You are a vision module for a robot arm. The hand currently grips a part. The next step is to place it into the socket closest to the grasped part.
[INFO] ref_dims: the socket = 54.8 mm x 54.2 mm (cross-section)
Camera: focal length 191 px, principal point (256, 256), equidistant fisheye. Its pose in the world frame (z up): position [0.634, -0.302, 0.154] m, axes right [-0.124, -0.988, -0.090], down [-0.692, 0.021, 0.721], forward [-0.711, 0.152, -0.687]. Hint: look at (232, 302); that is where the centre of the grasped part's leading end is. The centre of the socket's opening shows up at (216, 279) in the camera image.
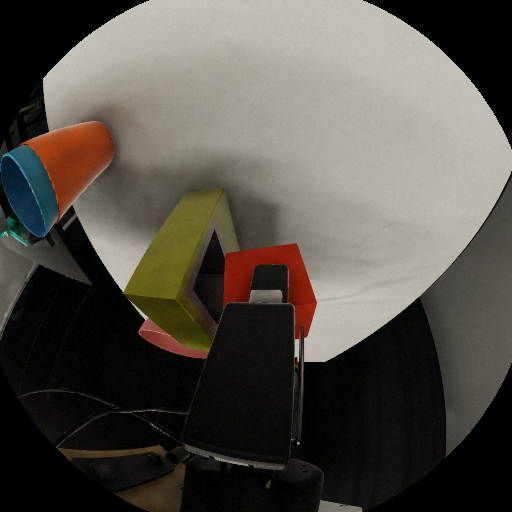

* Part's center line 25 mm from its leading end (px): (265, 298)
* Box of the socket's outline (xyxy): [192, 228, 230, 327]
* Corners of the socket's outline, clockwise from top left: (214, 228), (230, 274), (219, 327), (192, 289)
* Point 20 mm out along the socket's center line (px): (242, 280)
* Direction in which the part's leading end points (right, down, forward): [-0.99, 0.14, 0.02]
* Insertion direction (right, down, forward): [-0.99, 0.02, 0.15]
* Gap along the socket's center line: 11.6 mm
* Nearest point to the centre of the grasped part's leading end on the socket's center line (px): (231, 280)

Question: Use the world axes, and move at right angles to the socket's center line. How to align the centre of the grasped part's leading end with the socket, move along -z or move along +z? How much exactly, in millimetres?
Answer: 11.1 mm -z

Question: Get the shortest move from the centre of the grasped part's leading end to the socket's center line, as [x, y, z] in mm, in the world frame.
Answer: [13.6, 0.0, -11.1]

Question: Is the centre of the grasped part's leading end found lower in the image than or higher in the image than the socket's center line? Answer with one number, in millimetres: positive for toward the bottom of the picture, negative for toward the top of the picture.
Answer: 16.8

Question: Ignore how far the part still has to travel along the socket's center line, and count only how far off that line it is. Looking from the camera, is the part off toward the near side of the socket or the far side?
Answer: Far side

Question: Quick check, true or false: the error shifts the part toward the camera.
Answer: False

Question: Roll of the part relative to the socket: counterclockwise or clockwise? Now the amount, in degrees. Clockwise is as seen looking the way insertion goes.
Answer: 2° clockwise

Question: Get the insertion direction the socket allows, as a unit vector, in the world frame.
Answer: [0.00, 1.00, 0.00]

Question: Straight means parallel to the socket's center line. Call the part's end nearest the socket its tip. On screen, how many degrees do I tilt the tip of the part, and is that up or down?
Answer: 8°, up

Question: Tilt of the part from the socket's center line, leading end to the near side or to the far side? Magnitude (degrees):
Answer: 6° to the near side

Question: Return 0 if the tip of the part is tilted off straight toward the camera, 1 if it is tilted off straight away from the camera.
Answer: 0
